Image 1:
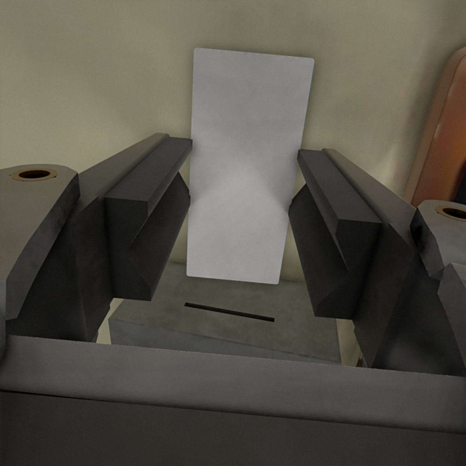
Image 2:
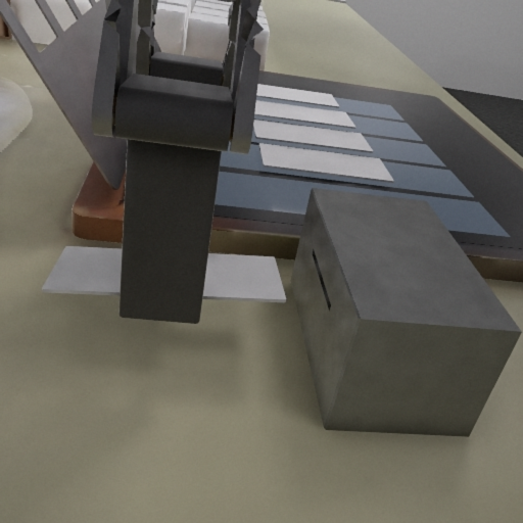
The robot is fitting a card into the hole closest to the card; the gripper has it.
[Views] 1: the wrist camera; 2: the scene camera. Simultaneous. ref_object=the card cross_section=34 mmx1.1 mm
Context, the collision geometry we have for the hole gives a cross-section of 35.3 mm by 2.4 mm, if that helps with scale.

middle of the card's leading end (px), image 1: (232, 279)
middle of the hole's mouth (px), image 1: (228, 311)
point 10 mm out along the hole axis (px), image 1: (230, 290)
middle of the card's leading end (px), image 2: (279, 278)
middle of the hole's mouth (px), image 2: (320, 277)
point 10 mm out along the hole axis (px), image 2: (292, 275)
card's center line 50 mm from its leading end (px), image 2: (130, 270)
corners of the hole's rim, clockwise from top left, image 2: (313, 248), (331, 305), (329, 311), (311, 253)
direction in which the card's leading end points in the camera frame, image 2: [0.99, 0.05, 0.12]
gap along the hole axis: 14.0 mm
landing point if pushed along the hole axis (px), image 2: (319, 281)
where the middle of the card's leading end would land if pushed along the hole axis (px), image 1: (230, 309)
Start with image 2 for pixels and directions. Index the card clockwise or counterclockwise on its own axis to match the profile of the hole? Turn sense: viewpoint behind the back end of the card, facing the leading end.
clockwise
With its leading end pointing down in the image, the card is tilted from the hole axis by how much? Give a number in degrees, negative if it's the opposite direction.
-2
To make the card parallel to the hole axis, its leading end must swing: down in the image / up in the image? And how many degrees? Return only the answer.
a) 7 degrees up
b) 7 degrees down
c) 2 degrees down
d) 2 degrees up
c
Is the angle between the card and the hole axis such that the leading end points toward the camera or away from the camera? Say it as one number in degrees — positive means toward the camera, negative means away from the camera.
2
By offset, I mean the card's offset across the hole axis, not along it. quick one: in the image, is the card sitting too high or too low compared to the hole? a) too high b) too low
b
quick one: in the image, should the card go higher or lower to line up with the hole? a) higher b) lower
a
